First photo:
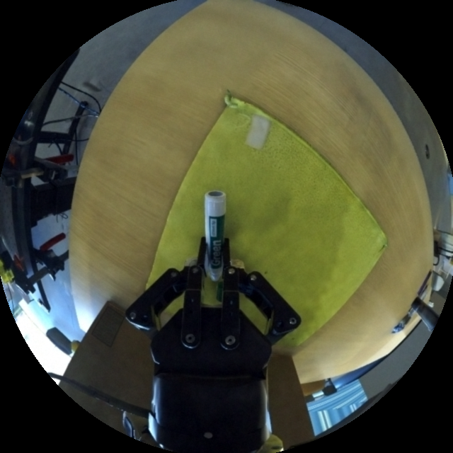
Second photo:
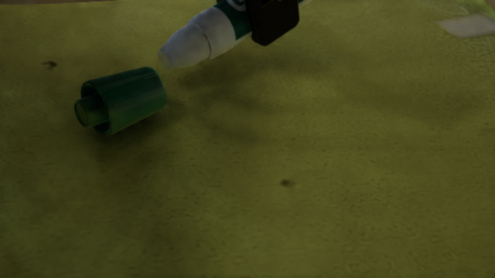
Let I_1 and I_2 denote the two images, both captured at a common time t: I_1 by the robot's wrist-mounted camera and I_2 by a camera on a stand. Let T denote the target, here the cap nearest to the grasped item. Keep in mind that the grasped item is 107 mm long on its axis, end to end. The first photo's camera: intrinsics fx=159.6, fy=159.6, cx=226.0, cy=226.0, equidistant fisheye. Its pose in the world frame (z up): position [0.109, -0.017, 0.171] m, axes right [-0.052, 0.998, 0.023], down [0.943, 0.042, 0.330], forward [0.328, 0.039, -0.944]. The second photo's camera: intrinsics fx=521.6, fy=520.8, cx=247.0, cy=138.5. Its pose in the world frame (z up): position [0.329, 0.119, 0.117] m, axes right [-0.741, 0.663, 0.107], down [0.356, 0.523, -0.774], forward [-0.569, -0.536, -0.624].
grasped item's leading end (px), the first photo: [215, 278]
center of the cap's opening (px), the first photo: [223, 285]
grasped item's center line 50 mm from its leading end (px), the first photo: [215, 247]
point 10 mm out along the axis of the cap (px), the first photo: [223, 279]
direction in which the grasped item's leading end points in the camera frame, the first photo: [-0.04, 0.85, 0.53]
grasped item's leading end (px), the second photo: [164, 60]
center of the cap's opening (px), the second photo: [153, 88]
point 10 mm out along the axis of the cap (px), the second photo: [176, 79]
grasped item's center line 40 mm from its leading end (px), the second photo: [243, 15]
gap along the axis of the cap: 12 mm
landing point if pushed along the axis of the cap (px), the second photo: [136, 69]
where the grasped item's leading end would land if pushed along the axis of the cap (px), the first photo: [215, 286]

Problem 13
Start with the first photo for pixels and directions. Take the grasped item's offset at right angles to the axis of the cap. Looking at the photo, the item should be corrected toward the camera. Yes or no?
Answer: No

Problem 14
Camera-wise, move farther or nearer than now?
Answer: Farther

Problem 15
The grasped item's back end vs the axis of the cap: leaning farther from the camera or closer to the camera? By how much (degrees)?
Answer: closer, 13 degrees

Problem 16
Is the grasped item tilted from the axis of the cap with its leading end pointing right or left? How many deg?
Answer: 0 degrees

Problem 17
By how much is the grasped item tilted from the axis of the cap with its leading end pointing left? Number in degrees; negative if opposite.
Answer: 0

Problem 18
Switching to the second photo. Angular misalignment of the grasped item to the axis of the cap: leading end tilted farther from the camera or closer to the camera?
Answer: farther
